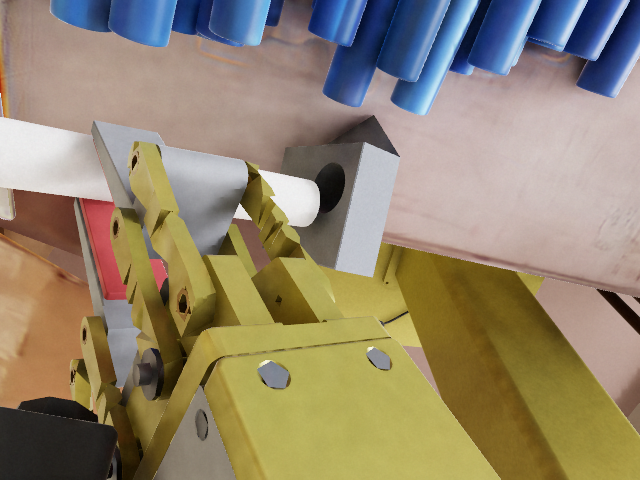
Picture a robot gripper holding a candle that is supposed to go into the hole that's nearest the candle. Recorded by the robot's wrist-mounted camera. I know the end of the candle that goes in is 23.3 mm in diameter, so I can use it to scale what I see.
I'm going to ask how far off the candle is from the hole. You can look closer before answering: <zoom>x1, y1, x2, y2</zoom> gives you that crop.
<zoom>240, 140, 400, 300</zoom>
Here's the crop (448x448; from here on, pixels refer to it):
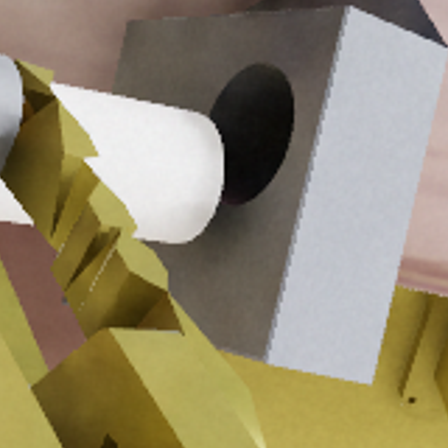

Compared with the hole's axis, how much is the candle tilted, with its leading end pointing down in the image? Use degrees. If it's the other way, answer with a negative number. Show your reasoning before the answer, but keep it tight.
Leading end at [188, 178]
10 mm back along its center line: [140, 170]
If it were straight, that would be at [141, 164]
The difference has a component of 5.6 px down in the image
At about 5.79 px/mm, that's 5.6 / 5.79 = 1.0 mm
Its tail end leans asin(1.0 / 10) = 6° that way, so its leading end points up in the image
Answer: -6

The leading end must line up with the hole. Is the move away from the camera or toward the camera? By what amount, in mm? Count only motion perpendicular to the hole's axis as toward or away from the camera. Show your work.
Leading end at [188, 178], hole at [245, 134]
Gap along the axis ≈ 6.5 mm
Pushed straight in, it lands at [217, 187]
Its miss has a component of 11.8 px away from the camera
Scale that way ≈ 3.22 px/mm
Offset = 11.8 / 3.22 = 3.7 mm
Answer: Toward, 3.7 mm

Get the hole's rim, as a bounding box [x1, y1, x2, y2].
[201, 62, 294, 205]

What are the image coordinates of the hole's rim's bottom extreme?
[224, 204]

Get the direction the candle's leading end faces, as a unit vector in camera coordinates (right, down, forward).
[0.80, 0.09, 0.59]

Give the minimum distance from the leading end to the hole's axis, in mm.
11.2 mm
